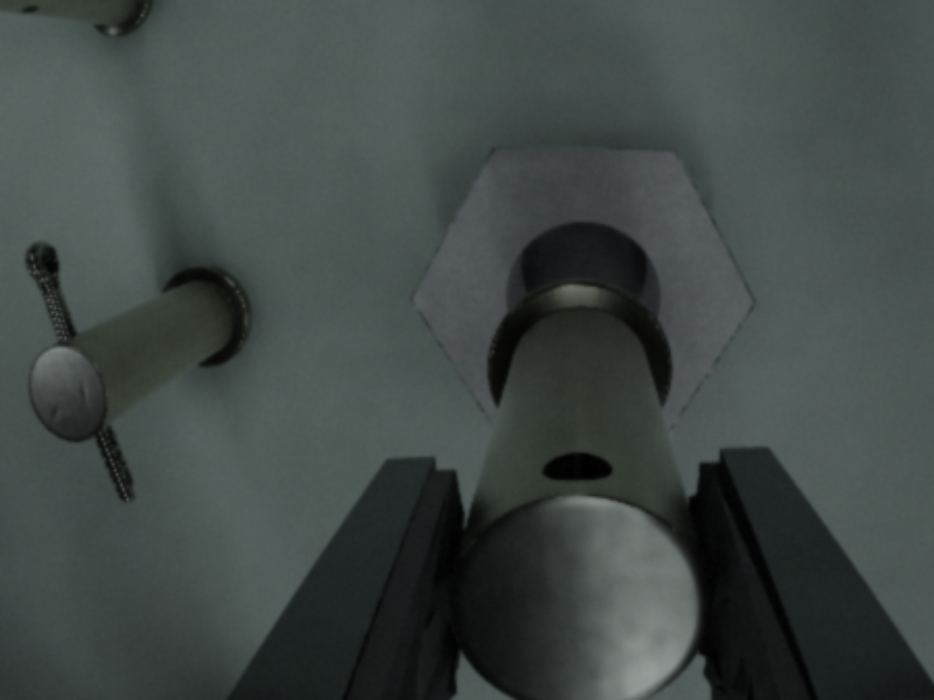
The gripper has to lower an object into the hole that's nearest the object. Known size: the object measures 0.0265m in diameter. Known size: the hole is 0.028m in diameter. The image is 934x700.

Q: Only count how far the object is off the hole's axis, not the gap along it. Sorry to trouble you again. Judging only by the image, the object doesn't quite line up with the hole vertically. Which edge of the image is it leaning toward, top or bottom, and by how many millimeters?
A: Bottom, 4 mm

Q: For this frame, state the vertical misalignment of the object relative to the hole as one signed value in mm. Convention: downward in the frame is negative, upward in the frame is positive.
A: -4 mm

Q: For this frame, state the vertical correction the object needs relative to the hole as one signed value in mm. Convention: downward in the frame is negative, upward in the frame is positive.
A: +4 mm
